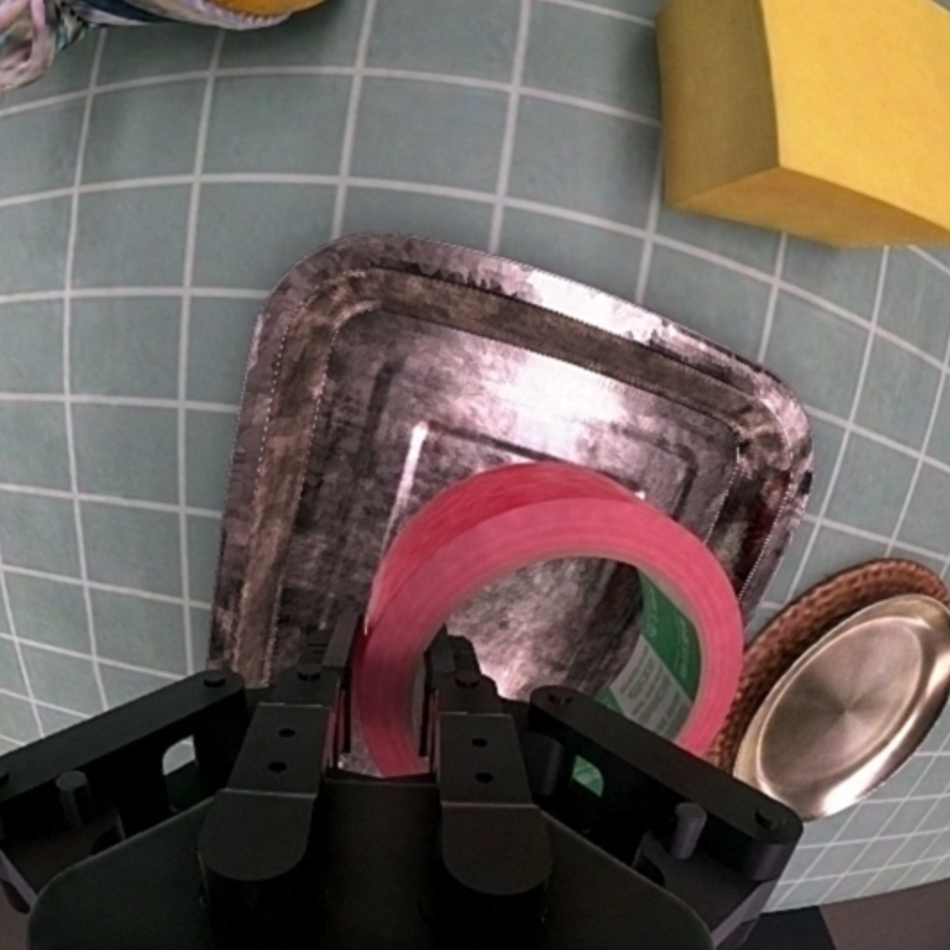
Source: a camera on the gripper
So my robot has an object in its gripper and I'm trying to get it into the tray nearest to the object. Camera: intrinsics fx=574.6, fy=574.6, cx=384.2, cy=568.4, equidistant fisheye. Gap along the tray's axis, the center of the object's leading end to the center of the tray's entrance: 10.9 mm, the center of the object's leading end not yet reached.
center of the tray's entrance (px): [471, 667]
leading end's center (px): [531, 624]
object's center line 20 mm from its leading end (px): [545, 656]
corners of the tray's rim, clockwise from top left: [302, 252], [811, 425], [550, 881], [219, 812]
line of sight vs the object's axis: 29 deg
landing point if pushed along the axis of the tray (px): [527, 607]
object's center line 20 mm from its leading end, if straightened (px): [540, 661]
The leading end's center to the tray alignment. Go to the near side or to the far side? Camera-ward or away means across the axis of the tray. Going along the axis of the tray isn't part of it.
far side
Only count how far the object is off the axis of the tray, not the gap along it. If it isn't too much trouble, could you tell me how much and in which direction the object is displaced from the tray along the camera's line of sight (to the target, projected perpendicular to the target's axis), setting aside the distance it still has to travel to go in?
20 mm toward the camera
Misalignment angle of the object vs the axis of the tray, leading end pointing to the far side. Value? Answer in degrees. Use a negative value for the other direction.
+4
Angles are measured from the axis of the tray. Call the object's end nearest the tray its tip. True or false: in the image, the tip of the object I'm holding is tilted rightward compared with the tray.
False
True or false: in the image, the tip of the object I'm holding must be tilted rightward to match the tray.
True
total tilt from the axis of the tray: 6 deg
